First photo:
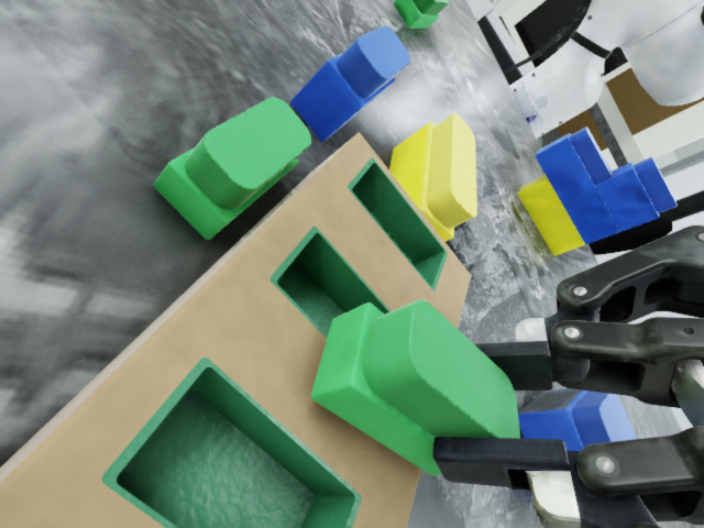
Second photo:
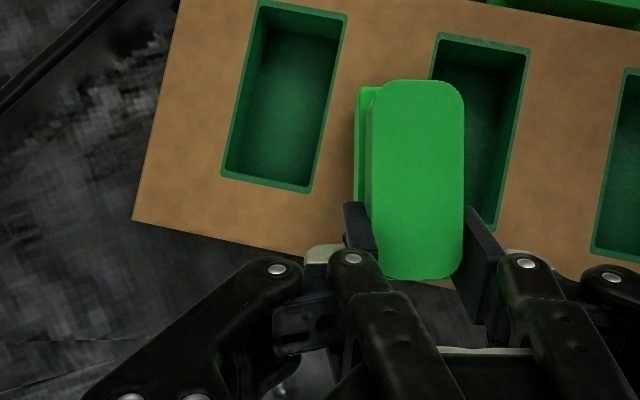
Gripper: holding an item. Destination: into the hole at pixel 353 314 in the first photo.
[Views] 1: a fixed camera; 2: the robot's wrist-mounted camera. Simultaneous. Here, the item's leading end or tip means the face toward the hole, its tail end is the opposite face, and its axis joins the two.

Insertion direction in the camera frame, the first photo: [-0.67, 0.36, 0.65]

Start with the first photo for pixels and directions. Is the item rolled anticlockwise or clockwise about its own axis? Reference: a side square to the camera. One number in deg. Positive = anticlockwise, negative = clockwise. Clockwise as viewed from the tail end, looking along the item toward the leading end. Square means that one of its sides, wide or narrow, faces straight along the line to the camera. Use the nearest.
-35

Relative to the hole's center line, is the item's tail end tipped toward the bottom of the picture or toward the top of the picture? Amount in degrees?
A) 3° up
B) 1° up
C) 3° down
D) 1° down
A

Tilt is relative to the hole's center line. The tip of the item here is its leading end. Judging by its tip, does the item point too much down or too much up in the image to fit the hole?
down
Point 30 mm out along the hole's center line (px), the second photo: [487, 113]
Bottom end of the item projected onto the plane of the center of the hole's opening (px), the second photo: [396, 187]

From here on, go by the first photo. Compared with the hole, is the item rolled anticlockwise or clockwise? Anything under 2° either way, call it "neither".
Anticlockwise

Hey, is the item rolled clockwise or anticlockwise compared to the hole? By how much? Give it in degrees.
11° anticlockwise
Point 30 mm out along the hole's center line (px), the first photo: [412, 290]
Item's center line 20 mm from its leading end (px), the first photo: [428, 386]
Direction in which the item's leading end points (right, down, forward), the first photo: [-0.70, 0.40, 0.59]
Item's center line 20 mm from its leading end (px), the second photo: [407, 182]
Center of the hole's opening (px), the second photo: [465, 131]

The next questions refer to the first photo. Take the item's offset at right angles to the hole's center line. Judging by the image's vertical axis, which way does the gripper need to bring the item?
Up

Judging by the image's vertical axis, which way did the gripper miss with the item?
Down
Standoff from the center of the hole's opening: 4.0 mm

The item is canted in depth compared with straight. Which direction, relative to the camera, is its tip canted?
Toward the camera

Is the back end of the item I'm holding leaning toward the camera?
No.

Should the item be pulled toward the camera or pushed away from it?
pushed
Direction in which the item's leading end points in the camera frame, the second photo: [-0.03, 0.03, 1.00]
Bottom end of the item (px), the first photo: [383, 398]
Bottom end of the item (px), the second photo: [397, 186]
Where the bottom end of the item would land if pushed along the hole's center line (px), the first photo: [375, 399]

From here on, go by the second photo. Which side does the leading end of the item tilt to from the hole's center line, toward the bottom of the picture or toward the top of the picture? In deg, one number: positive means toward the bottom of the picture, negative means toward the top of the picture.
-1

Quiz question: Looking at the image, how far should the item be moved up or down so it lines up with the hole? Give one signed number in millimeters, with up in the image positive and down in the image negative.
+20.4 mm
